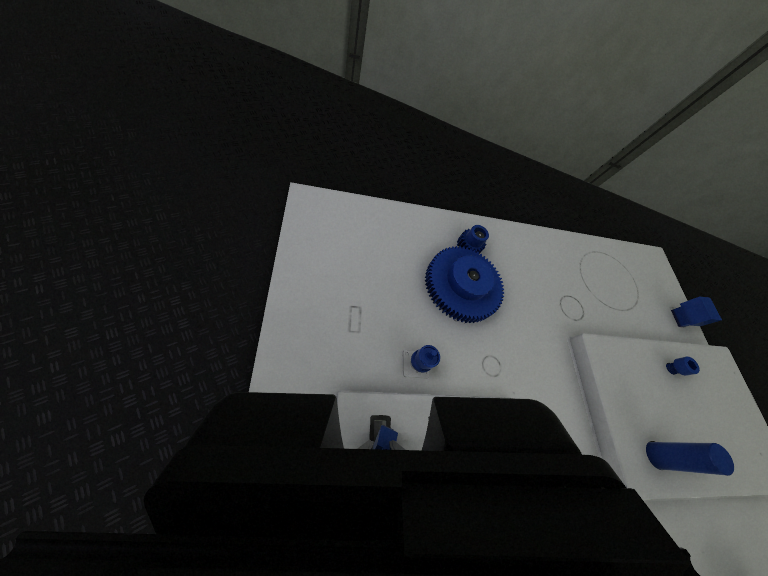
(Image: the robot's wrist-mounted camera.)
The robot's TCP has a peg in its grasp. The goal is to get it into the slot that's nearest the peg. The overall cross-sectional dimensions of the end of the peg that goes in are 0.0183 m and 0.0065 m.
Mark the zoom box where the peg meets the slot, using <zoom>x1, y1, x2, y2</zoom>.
<zoom>320, 400, 420, 500</zoom>
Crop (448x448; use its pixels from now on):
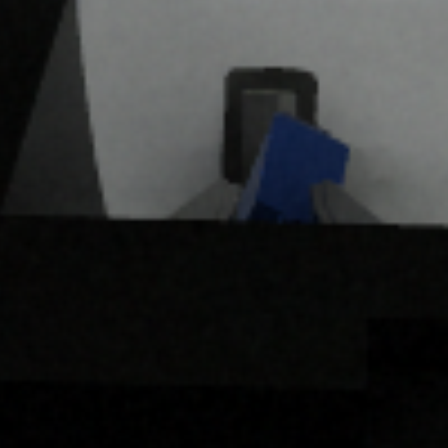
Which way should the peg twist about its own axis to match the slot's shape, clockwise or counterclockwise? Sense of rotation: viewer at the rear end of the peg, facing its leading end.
Counterclockwise
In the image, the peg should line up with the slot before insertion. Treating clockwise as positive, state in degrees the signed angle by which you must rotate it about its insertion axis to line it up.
-21.5°
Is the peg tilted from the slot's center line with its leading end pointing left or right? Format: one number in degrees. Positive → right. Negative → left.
+12.6
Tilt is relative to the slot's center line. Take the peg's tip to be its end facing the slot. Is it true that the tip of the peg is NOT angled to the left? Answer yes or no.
yes
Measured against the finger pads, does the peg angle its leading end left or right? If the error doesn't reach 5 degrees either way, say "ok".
ok
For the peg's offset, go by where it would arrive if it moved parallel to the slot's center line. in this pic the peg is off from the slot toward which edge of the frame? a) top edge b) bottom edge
b
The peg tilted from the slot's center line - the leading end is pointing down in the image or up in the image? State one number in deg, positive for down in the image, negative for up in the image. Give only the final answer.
-13.7
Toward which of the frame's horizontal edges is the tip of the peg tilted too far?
Toward the top edge
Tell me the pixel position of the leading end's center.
(276, 194)
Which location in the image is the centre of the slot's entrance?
(270, 174)
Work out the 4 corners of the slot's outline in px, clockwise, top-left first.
(242, 88), (299, 90), (298, 262), (239, 263)
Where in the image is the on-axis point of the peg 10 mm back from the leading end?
(276, 219)
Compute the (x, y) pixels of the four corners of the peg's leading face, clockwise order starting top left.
(282, 109), (329, 132), (270, 281), (221, 258)
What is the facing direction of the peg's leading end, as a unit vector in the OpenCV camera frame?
[-0.01, 0.22, 0.98]
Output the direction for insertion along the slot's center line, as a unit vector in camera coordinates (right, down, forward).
[-0.23, 0.43, 0.87]
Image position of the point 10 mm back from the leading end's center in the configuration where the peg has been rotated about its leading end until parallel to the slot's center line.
(295, 195)
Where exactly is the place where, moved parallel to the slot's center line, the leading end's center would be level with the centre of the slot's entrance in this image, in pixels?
(270, 194)
